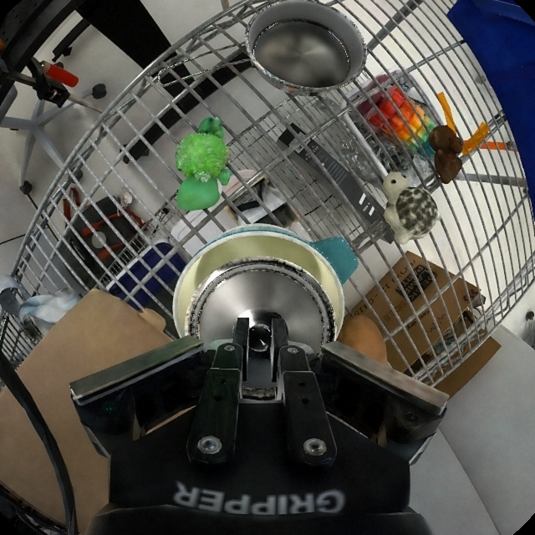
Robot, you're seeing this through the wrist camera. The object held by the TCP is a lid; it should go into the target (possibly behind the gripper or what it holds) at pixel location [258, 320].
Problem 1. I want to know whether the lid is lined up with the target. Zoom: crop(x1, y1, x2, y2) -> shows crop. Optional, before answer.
crop(110, 190, 420, 500)
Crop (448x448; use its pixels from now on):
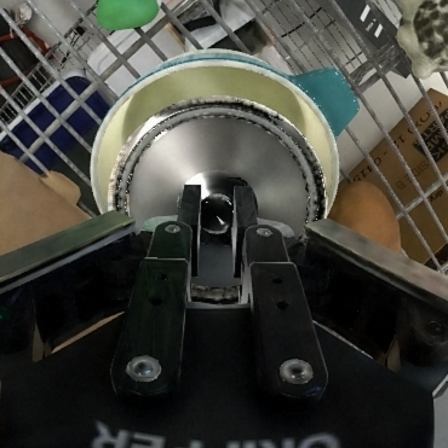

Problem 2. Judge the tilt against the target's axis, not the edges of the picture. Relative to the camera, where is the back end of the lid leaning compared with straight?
Toward the camera

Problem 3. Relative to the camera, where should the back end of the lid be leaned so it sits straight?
Away from the camera

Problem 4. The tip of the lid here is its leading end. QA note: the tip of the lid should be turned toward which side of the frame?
Left

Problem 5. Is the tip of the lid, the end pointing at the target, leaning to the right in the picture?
Yes
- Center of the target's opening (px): (215, 188)
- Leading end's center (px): (217, 206)
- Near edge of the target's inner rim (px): (211, 65)
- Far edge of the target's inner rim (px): (218, 276)
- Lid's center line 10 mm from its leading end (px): (216, 212)
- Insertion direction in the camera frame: [-0.05, -0.33, 0.94]
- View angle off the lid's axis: 14.8°
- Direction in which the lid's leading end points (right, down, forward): [-0.01, 0.00, 1.00]
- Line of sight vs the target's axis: 31.0°
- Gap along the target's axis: 16.2 mm
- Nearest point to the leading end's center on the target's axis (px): (215, 206)
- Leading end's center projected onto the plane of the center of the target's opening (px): (216, 188)
